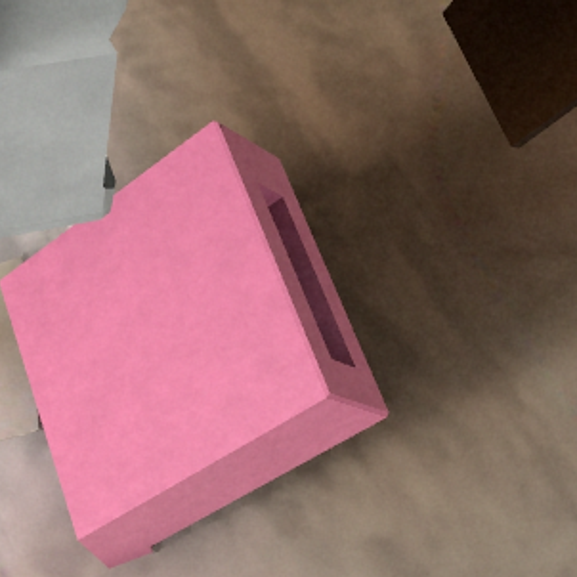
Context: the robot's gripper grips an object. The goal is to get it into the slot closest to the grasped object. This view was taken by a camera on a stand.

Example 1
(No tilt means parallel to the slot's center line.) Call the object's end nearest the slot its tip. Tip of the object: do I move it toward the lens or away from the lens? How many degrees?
Toward the lens, 16°

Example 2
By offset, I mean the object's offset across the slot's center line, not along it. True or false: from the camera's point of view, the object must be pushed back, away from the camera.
True

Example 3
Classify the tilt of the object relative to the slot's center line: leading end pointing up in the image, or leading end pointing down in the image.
Down

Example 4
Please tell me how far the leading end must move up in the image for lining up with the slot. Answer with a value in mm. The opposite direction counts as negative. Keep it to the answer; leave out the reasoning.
-8.1
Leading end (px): [479, 79]
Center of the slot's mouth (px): [305, 273]
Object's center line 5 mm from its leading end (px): [513, 47]
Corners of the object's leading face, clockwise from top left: [441, 12], [449, 14], [519, 149], [511, 147]
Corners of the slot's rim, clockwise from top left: [257, 182], [282, 196], [356, 368], [331, 358]
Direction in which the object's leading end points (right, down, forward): [-0.52, 0.48, 0.71]
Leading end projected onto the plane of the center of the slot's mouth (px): [242, 239]
